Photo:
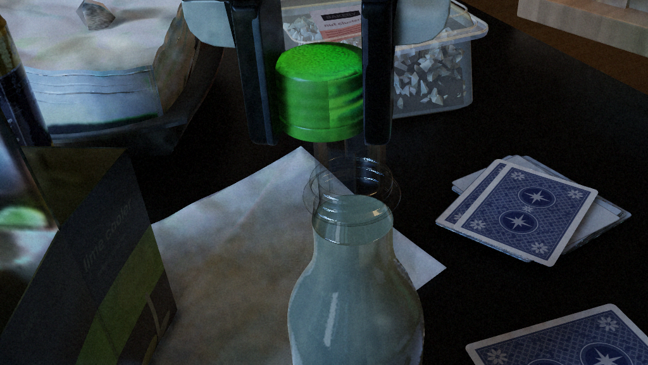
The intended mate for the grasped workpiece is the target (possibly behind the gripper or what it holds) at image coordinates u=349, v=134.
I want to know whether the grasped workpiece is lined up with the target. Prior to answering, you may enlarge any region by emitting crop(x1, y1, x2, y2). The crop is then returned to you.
crop(210, 20, 410, 220)
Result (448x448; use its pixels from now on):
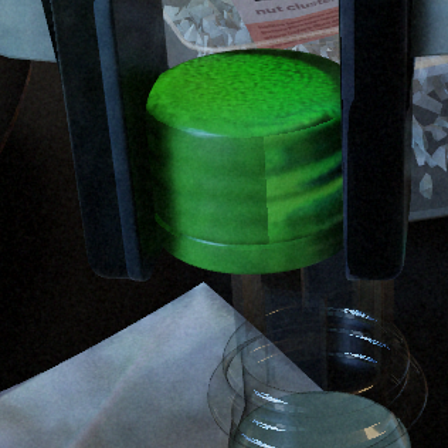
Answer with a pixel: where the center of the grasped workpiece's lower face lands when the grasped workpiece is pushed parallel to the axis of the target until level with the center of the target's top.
x=261, y=262
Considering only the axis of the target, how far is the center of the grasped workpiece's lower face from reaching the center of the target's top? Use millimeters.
5.7 mm
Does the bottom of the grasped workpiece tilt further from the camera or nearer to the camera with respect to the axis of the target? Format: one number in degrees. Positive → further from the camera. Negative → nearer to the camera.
-1
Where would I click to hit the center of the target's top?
x=312, y=256
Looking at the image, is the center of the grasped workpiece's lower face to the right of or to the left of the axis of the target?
Left
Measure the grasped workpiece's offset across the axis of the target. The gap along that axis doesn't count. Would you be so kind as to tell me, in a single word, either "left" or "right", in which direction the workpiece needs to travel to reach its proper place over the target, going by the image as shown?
right
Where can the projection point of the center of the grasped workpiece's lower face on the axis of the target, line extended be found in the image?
x=310, y=216
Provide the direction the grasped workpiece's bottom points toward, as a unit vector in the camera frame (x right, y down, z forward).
[0.05, 0.82, 0.57]
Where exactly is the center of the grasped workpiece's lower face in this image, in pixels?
x=258, y=221
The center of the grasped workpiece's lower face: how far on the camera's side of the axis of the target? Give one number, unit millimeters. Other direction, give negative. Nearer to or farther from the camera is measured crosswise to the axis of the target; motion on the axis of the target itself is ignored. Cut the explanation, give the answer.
0.8
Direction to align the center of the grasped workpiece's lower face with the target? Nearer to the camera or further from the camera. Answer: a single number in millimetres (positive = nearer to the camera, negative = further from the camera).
-0.8
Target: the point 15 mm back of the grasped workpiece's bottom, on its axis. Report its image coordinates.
x=252, y=106
